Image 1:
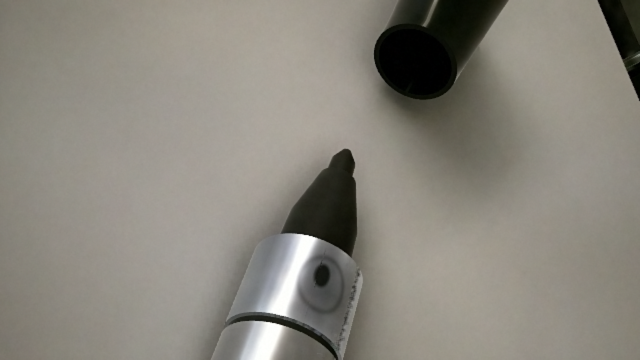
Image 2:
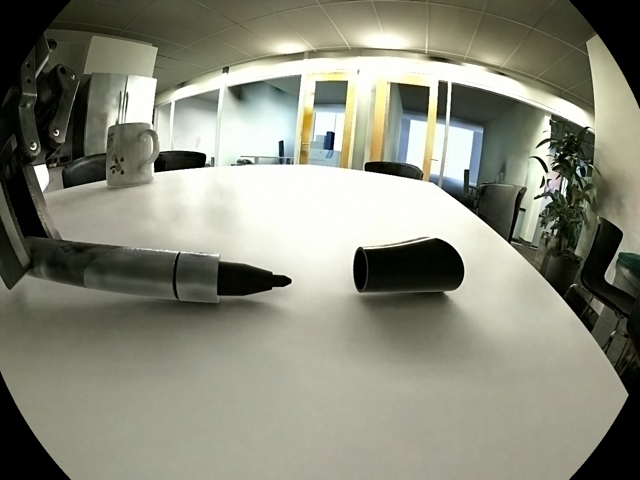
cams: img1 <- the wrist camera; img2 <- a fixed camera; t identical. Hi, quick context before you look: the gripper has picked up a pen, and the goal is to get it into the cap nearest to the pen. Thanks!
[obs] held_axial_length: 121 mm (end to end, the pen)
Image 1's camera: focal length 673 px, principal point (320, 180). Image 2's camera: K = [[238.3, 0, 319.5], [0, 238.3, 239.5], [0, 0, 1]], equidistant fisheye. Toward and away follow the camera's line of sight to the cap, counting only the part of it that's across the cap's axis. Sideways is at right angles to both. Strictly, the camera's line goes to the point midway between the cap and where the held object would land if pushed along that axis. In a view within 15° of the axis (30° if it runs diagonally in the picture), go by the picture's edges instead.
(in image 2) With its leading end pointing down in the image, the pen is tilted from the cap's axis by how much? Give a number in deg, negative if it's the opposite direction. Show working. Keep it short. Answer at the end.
Leading end at (291, 281)
50 mm back along its center line: (142, 272)
If it were straight, that would be at (153, 275)
The difference has a component of 3.2 px up in the image
At about 2.98 px/mm, that's 3.2 / 2.98 = 1.1 mm
Its rear end leans asin(1.1 / 50) = 1° that way, so its leading end points down in the image
Answer: 1
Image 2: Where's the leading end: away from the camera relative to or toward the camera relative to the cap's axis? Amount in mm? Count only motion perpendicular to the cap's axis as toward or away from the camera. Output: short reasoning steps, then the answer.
Image 2: leading end at (291, 281), cap at (360, 269)
Image 1: leading end at (347, 150), cap at (414, 63)
Let g be the gap along the axis, d the offset away from image 2's camera, and s the offset downward in image 2
s ≈ 3.6 mm
In image 2 it looks 22.2 mm out along the axis: 0.95 g + 0.33 d - 0.01 s = 22.2
In image 1 it looks -1.5 mm across the axis (right is positive): -0.99 d + 0.11 s = -1.5
Solving: g = 22.7 mm, d = 1.9 mm
Answer: 1.9 mm away
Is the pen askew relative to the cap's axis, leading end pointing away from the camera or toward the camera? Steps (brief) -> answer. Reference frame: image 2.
If it were straight, the pen would be seen about 87° from end-on
It's seen about 76° from end-on
Its rear end leans 87 - 76 = 11° toward the camera, so its leading end points away from the camera
Answer: away
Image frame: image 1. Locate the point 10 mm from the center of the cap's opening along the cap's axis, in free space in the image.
(393, 95)
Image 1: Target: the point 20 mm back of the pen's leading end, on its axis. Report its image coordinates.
(314, 248)
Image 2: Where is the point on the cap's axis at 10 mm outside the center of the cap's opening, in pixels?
(331, 270)
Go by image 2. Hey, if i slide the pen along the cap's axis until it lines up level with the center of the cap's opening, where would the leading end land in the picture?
(358, 280)
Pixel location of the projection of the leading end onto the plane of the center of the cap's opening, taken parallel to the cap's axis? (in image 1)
(398, 72)
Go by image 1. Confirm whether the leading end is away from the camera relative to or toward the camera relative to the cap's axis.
away
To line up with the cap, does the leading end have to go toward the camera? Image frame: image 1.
yes
